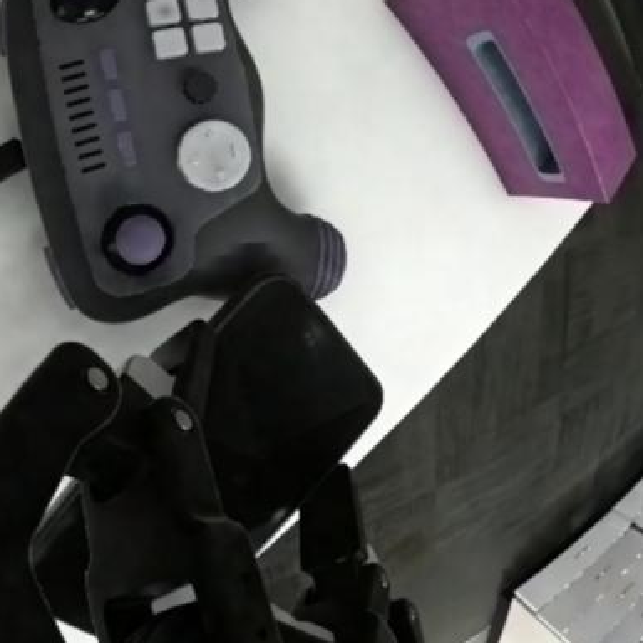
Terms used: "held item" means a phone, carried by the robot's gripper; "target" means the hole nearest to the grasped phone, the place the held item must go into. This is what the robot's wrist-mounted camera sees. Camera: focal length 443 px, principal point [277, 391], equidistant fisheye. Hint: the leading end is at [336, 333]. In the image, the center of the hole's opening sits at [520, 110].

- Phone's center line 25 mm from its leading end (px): [286, 389]
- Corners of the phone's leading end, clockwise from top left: [276, 268], [290, 269], [388, 390], [372, 383]
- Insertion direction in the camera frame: [0.67, -0.74, -0.01]
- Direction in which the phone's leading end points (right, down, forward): [0.66, -0.75, 0.09]
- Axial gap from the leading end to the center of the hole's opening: 138.8 mm
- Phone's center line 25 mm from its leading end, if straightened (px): [285, 389]
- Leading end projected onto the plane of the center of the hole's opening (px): [536, 111]

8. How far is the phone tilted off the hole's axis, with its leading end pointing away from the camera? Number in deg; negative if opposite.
+6

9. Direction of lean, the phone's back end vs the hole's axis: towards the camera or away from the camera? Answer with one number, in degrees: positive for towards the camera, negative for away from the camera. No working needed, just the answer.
+6

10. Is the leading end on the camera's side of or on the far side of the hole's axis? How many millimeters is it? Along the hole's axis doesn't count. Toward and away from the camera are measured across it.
7.4 mm to the camera's side

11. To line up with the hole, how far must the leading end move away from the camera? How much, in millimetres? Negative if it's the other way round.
+7.4
